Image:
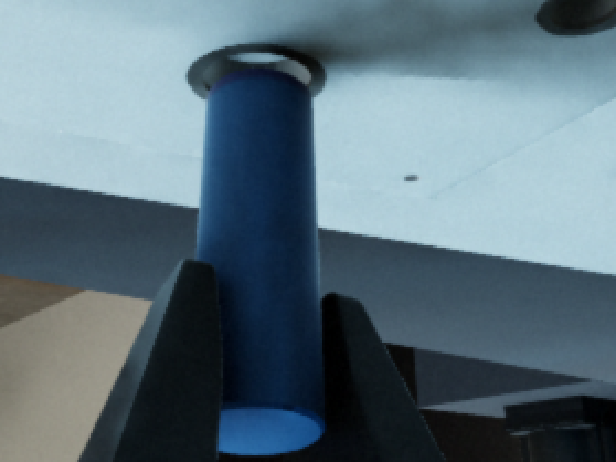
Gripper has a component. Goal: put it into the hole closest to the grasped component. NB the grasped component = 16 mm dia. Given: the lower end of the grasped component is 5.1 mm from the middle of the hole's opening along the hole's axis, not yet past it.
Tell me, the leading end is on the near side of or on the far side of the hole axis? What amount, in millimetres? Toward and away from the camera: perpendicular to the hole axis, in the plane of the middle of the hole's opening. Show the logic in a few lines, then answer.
Leading end at [259, 101], hole at [256, 80]
Gap along the axis ≈ 5.1 mm
Pushed straight in, it lands at [259, 72]
Its miss has a component of 8.6 px to the near side
Scale that way ≈ 3.09 px/mm
Offset = 8.6 / 3.09 = 2.8 mm
Answer: 2.8 mm to the near side

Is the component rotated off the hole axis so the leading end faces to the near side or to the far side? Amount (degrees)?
13° to the far side

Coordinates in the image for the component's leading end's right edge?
[312, 102]

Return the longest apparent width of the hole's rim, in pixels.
109

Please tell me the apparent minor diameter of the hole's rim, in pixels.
52

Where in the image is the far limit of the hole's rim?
[256, 105]

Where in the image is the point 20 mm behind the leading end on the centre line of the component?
[257, 214]

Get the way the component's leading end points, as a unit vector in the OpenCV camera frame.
[0.00, -0.75, 0.66]

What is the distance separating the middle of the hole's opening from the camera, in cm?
13.5 cm

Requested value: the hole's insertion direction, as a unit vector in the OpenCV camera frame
[-0.01, -0.88, 0.47]

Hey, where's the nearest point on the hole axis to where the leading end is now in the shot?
[256, 109]
